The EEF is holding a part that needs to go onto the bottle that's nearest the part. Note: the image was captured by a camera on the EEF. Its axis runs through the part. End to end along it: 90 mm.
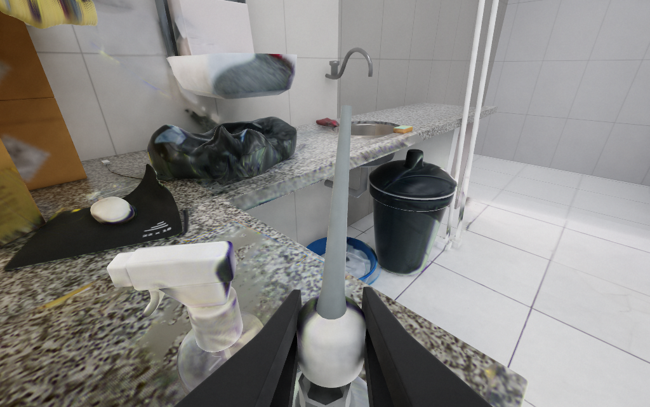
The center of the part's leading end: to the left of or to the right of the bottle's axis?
right
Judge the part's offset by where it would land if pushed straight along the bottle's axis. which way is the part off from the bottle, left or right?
right
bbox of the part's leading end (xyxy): [297, 329, 363, 387]
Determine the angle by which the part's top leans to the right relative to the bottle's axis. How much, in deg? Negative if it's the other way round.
0
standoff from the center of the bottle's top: 6 mm
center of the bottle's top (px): x=324, y=380
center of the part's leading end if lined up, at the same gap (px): x=324, y=369
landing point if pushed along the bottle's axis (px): x=330, y=366
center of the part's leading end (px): x=330, y=355
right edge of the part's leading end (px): x=363, y=356
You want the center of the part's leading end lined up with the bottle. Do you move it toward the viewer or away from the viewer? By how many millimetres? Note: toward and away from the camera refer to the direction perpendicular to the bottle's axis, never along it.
toward, 5 mm
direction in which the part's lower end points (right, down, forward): [0.00, 0.93, 0.38]
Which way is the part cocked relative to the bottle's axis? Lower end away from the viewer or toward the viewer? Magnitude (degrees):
toward, 4°
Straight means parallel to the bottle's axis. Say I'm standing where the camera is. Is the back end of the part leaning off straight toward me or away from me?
Away
